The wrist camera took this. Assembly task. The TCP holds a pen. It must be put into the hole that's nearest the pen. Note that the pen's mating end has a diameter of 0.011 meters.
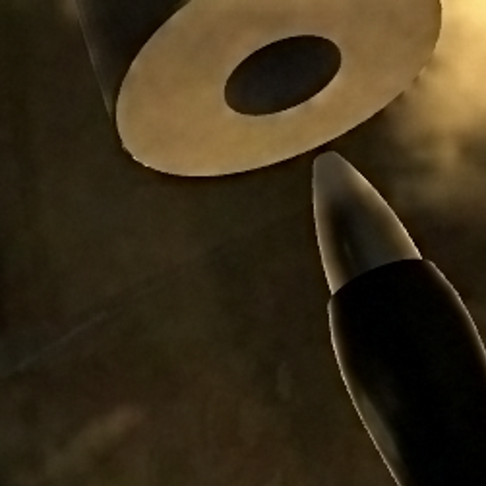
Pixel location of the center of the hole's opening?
[283, 77]
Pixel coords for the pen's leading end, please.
[325, 156]
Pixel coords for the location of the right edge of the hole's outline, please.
[340, 52]
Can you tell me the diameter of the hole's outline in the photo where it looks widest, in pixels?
125
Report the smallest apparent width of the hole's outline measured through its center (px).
67
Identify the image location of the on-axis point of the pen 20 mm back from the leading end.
[393, 317]
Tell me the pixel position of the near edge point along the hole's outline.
[266, 44]
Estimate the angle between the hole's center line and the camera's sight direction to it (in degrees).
52
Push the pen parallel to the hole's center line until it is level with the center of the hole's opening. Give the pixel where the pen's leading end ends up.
[279, 66]
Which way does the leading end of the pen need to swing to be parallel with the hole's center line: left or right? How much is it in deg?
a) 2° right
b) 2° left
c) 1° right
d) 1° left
b
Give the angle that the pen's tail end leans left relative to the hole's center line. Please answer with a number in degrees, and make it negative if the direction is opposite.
2
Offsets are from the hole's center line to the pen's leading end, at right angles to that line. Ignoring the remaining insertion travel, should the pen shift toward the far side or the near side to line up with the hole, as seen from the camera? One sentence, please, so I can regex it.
It should shift toward the far side.
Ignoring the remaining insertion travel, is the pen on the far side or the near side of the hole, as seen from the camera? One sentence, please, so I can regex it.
It is on the near side.
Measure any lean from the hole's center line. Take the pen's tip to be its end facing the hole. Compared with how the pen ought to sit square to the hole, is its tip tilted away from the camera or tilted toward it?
Away from the camera
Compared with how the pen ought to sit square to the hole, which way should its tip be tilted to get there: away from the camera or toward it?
Toward it
